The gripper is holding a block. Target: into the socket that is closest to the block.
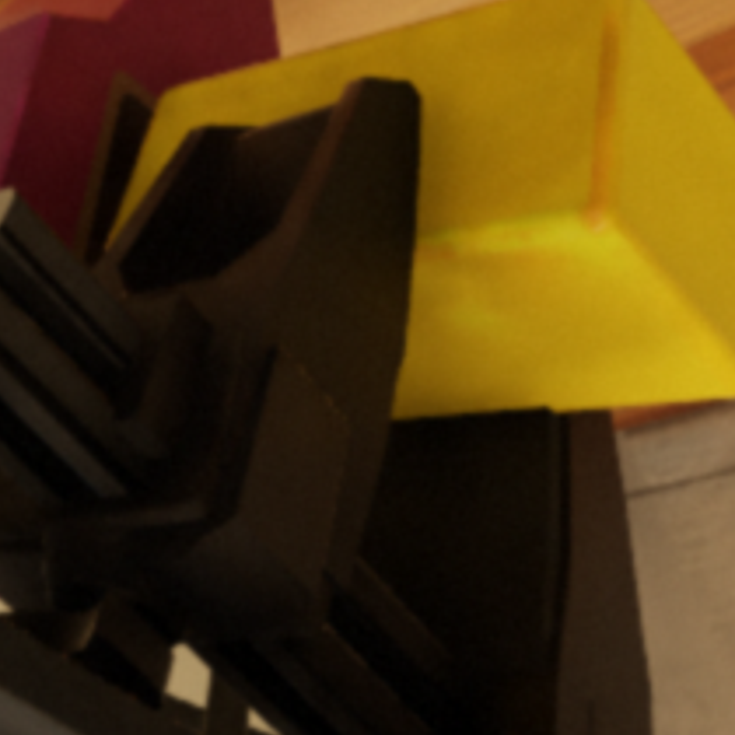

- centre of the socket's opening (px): [182, 265]
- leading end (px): [197, 259]
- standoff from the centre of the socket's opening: 2 mm
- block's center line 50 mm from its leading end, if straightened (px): [589, 150]
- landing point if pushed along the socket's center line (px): [182, 263]

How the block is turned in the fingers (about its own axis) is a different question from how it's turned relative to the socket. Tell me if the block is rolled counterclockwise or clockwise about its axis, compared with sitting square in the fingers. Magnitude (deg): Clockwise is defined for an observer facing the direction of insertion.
counterclockwise, 5.8 deg

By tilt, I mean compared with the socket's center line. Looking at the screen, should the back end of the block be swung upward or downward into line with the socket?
upward

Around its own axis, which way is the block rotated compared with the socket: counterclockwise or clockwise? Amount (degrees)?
clockwise, 4.6 deg
